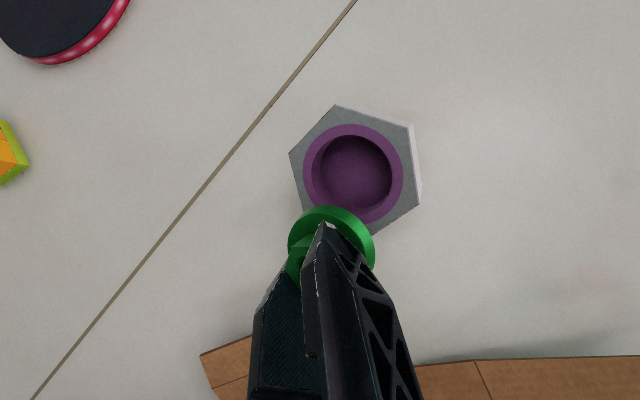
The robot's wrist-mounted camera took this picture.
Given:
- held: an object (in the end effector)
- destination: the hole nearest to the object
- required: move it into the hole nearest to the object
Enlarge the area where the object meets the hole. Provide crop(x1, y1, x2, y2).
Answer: crop(190, 80, 480, 370)
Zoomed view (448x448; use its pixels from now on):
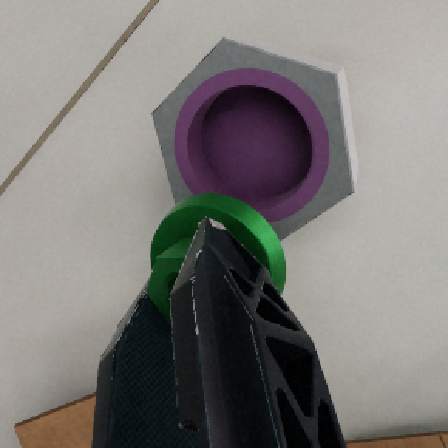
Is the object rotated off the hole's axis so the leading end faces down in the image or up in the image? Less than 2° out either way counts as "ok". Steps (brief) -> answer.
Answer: Leading end at (217, 260)
10 mm back along its center line: (203, 274)
If it were straight, that would be at (205, 277)
The difference has a component of 2.4 px up in the image
At about 3.14 px/mm, that's 2.4 / 3.14 = 0.8 mm
Its rear end leans asin(0.8 / 10) = 5° that way, so its leading end points down in the image
So: down
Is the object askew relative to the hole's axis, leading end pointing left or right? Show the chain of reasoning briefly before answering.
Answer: Leading end at (217, 260)
10 mm back along its center line: (203, 274)
If it were straight, that would be at (205, 277)
The difference has a component of 2.7 px left
At about 3.44 px/mm, that's 2.7 / 3.44 = 0.8 mm
Its rear end leans asin(0.8 / 10) = 5° that way, so its leading end points right
So: right
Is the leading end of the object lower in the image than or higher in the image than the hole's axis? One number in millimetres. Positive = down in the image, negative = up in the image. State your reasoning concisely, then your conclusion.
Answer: Leading end at (217, 260), hole at (246, 150)
Gap along the axis ≈ 28.7 mm
Pushed straight in, it lands at (243, 222)
Its miss has a component of 72.4 px down in the image
Scale that way ≈ 2.71 px/mm
Offset = 72.4 / 2.71 = 26.7 mm
So: 26.7
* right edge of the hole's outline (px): (312, 156)
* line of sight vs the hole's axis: 21°
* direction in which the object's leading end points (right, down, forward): [0.43, -0.23, 0.87]
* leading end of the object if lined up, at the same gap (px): (218, 175)
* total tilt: 6°
